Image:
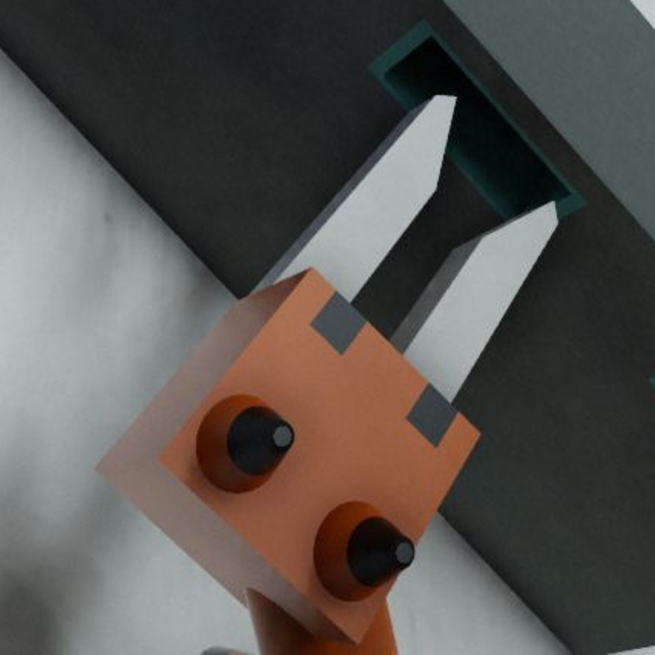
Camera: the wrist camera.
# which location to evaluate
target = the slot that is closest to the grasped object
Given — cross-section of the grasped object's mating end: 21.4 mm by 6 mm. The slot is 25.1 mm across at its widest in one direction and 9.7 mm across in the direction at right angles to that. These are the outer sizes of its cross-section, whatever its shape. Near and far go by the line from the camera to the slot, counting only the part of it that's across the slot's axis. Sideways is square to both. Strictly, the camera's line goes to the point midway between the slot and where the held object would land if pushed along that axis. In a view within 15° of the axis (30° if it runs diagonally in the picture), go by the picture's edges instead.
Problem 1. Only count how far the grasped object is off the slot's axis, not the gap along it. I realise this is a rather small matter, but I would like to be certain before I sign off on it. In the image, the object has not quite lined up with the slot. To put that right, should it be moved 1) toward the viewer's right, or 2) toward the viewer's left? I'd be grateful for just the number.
2

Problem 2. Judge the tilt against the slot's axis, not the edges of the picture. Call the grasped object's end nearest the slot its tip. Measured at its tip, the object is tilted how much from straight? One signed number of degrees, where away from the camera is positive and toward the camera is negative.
-14°

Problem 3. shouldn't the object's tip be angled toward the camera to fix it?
no

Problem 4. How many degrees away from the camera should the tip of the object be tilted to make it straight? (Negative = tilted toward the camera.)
14°
